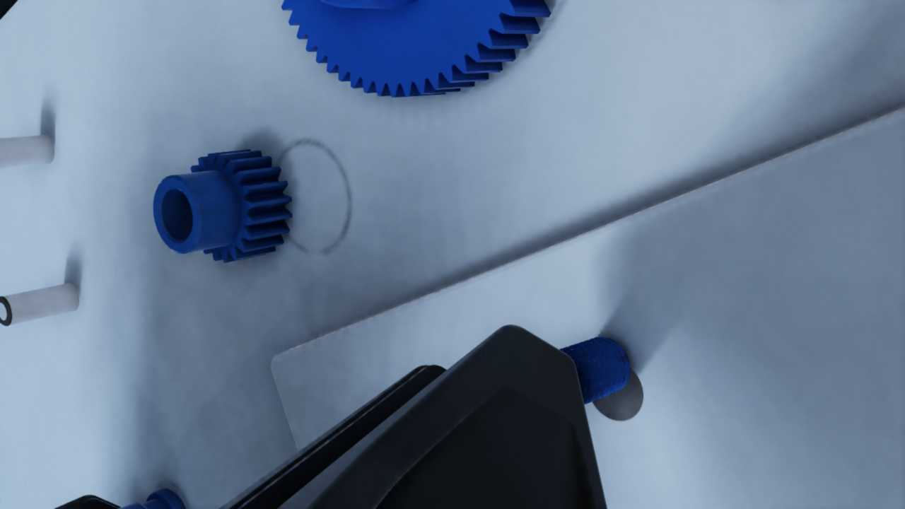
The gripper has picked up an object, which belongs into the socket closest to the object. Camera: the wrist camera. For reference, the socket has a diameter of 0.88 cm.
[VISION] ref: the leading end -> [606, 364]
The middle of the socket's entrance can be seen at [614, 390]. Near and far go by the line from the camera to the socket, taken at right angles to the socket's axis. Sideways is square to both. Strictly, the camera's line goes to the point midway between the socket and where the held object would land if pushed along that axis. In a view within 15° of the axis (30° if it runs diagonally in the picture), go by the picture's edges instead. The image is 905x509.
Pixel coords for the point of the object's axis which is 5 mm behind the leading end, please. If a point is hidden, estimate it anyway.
[587, 371]

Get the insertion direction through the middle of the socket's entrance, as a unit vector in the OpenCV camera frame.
[0.63, -0.16, 0.76]

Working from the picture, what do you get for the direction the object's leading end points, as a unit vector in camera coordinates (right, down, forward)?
[0.65, -0.11, 0.75]

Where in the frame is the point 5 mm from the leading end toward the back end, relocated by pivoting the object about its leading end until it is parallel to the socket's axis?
[587, 373]

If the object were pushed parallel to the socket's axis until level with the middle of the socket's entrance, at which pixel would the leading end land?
[612, 361]

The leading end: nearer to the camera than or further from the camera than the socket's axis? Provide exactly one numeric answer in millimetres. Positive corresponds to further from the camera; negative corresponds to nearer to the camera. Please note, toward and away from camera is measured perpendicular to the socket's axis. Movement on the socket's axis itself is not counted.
-2

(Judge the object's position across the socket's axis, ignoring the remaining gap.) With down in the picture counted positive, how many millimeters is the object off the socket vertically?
-4 mm

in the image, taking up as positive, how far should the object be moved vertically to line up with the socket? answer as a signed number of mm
-4 mm

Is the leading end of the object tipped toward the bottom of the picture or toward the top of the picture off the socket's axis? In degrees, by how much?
3 degrees down

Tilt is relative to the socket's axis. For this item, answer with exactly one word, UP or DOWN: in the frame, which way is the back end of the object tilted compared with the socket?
UP
